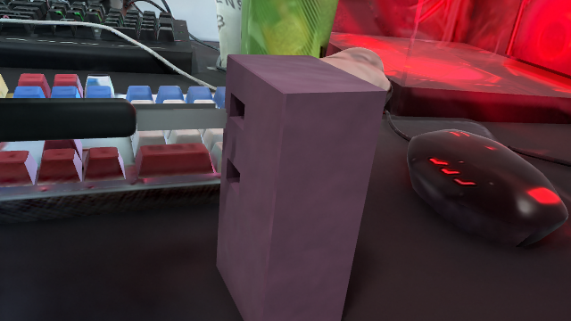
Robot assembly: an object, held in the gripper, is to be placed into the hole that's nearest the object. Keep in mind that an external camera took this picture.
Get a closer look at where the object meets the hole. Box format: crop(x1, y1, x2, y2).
crop(90, 30, 290, 230)
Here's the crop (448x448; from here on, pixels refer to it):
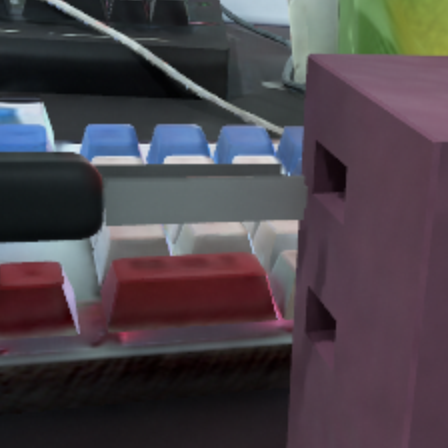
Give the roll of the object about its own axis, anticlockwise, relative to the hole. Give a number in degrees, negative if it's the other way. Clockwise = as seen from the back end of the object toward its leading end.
8
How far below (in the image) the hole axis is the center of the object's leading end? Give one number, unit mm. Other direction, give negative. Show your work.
Leading end at (295, 190), hole at (329, 181)
Gap along the axis ≈ 4.3 mm
Pushed straight in, it lands at (324, 189)
Its miss has a component of 8.1 px toward the bottom of the picture
Scale that way ≈ 7.11 px/mm
Offset = 8.1 / 7.11 = 1.1 mm
So: 1.1
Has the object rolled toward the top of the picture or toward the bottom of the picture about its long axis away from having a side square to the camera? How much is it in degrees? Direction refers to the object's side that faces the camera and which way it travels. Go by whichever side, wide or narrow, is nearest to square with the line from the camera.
Down, 11°
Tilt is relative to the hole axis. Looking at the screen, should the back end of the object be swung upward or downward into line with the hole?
downward
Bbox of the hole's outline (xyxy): [312, 139, 347, 225]
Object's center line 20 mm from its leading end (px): (150, 193)
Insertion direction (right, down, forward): [0.90, -0.09, 0.43]
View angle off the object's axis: 71°
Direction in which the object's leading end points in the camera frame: [0.89, -0.06, 0.45]
